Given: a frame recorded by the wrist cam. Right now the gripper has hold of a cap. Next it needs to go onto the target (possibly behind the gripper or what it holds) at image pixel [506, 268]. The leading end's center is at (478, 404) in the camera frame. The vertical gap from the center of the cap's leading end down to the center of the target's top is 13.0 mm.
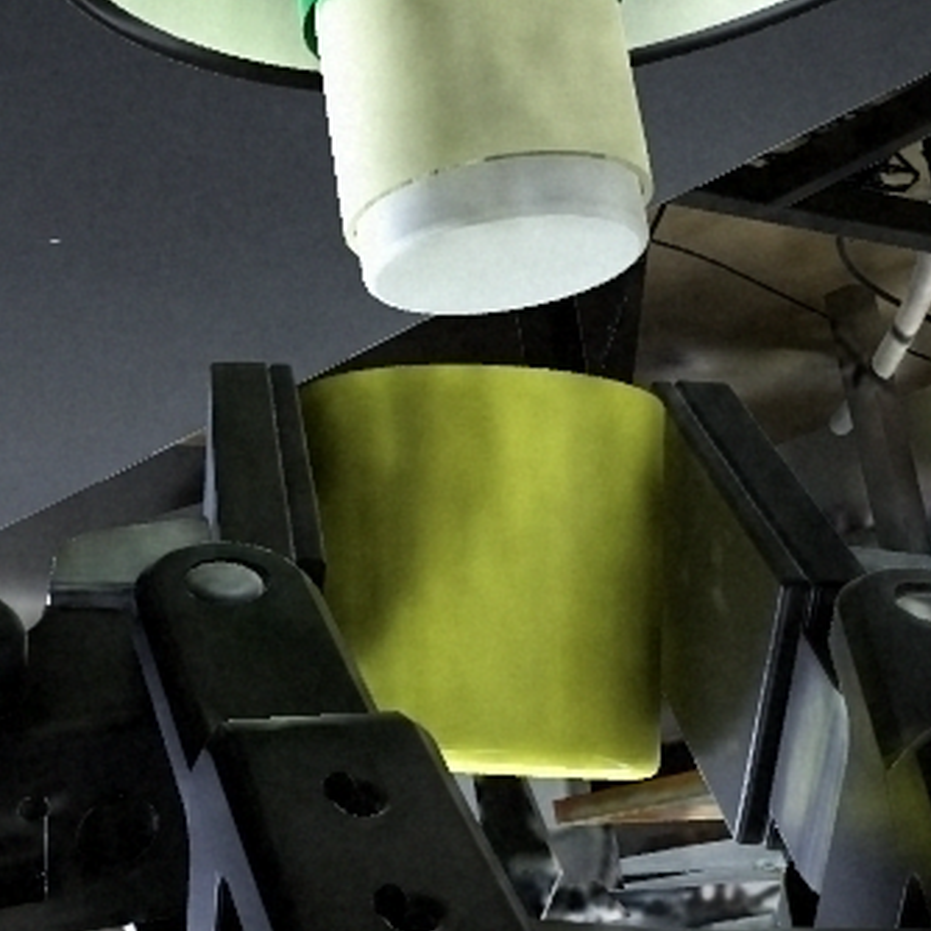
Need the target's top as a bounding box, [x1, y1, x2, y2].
[366, 211, 651, 318]
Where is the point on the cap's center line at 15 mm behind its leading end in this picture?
(473, 583)
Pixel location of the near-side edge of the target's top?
(500, 216)
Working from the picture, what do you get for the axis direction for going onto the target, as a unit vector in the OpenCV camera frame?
[-0.09, -0.94, 0.32]
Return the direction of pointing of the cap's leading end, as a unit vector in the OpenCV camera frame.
[0.06, -0.97, 0.22]
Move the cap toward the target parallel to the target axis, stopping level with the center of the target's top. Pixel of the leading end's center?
(456, 259)
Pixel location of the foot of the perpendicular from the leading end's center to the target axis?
(529, 410)
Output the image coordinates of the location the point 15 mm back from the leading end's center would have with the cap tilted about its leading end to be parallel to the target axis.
(504, 580)
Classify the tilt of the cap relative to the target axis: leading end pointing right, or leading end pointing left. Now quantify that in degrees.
10° right
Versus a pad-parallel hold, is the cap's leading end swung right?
Yes
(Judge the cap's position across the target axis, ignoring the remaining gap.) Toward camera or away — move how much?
4 mm away from the camera.
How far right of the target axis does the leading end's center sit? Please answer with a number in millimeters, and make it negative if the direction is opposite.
-4
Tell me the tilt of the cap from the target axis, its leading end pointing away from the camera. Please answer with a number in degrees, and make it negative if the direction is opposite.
-4
